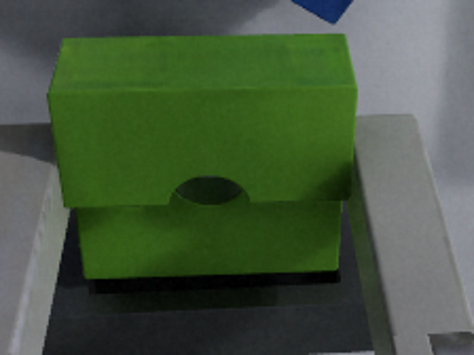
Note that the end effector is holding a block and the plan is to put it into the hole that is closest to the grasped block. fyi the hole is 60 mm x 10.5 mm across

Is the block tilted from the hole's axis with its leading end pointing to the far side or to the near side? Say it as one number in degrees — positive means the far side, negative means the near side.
4
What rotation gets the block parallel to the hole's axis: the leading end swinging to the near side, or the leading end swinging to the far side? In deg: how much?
4° to the near side
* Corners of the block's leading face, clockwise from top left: x=89, y=249, x=333, y=241, x=338, y=271, x=84, y=280
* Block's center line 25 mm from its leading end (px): x=209, y=179
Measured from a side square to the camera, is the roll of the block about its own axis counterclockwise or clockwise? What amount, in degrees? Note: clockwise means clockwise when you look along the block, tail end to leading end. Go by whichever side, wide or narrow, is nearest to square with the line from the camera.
2° clockwise
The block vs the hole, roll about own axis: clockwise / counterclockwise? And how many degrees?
0°
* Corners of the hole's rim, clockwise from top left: x=92, y=264, x=336, y=253, x=341, y=283, x=86, y=294
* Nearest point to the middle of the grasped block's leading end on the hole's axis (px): x=214, y=260
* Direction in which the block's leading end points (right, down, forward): [-0.02, 0.85, 0.53]
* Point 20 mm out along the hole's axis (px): x=211, y=207
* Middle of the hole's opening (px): x=215, y=273
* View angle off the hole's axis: 48°
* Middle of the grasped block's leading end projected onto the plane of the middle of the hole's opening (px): x=213, y=273
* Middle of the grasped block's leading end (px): x=212, y=260
